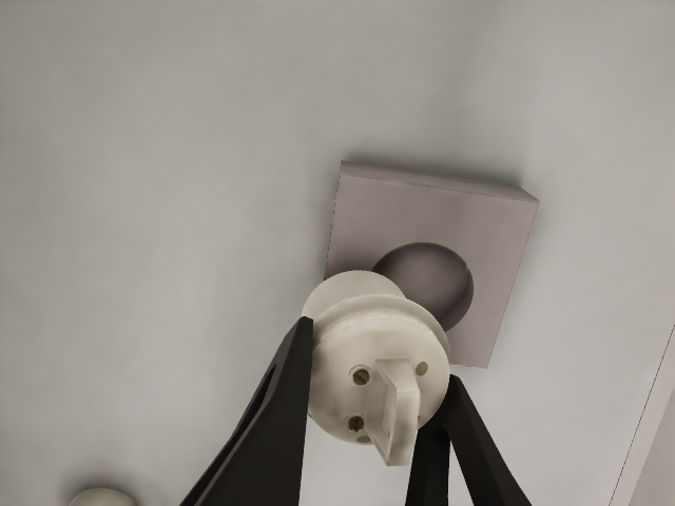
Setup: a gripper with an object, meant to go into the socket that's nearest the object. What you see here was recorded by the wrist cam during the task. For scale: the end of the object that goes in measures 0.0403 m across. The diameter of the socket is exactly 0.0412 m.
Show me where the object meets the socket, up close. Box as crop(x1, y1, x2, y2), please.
crop(100, 96, 510, 506)
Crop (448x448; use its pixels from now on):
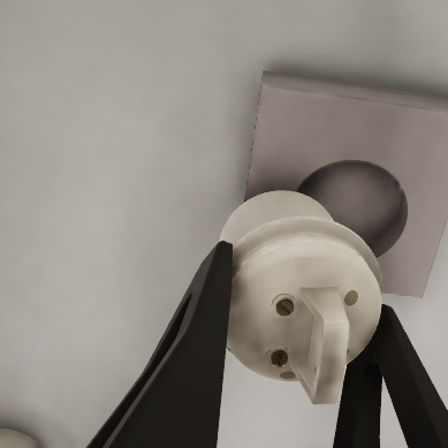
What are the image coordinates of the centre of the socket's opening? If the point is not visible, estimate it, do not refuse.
[348, 215]
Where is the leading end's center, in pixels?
[278, 244]
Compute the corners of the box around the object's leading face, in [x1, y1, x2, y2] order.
[219, 190, 335, 295]
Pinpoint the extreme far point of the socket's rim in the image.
[354, 265]
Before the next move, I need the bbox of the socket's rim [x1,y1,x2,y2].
[289, 160, 407, 265]
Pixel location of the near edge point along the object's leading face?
[268, 191]
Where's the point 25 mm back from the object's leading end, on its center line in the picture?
[292, 285]
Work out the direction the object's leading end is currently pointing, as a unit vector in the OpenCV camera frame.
[-0.13, -0.34, 0.93]
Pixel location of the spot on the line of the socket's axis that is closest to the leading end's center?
[352, 228]
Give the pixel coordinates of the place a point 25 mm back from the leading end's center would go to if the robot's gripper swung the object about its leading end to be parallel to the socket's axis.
[278, 288]
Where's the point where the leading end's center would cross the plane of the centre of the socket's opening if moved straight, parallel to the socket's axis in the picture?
[277, 231]
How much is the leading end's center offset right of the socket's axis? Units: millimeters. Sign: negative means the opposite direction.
-25.2
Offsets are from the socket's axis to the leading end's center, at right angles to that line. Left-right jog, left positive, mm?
-25.2 mm
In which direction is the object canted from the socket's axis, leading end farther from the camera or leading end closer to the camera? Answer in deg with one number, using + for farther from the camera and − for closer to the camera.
1
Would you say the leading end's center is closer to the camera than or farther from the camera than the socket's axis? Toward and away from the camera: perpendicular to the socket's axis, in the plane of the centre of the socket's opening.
farther
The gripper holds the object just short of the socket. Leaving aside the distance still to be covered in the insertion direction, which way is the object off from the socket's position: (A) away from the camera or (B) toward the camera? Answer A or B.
A
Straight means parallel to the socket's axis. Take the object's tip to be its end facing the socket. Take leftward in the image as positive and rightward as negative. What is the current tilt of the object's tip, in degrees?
9°
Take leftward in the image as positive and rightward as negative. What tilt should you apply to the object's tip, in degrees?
-9°
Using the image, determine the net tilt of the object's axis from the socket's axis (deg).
9
